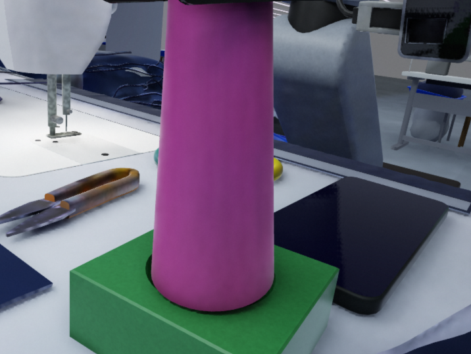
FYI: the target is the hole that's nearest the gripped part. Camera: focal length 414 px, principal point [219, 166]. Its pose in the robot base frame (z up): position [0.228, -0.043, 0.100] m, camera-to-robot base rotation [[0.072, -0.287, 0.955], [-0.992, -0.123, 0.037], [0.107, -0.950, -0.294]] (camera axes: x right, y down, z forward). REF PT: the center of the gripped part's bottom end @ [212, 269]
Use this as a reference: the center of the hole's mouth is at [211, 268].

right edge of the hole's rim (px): [275, 276]
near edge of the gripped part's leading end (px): [208, 311]
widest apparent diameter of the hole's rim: 131 px
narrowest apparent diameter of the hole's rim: 70 px
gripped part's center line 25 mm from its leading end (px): [214, 199]
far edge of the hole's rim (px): [214, 239]
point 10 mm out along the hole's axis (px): [214, 242]
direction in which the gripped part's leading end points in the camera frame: [-0.03, 0.93, 0.36]
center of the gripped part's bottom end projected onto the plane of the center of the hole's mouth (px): [211, 277]
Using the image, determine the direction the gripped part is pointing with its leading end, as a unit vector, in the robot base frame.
[0.08, -0.07, -0.99]
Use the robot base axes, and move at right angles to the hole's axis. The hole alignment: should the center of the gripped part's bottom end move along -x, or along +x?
+x
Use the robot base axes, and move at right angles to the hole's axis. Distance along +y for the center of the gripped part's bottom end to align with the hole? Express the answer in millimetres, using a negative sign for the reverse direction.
0.7
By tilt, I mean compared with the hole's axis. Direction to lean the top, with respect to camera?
Away from the camera.
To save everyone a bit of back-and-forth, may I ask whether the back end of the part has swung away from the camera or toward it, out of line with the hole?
Toward
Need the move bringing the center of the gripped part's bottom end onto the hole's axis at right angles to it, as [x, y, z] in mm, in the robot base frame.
[5.0, 0.7, 0.0]
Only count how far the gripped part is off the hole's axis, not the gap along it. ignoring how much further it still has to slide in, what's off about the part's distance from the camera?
it's too close
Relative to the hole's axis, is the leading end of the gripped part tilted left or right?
right
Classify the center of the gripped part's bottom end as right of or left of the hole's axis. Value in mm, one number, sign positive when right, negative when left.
0.6
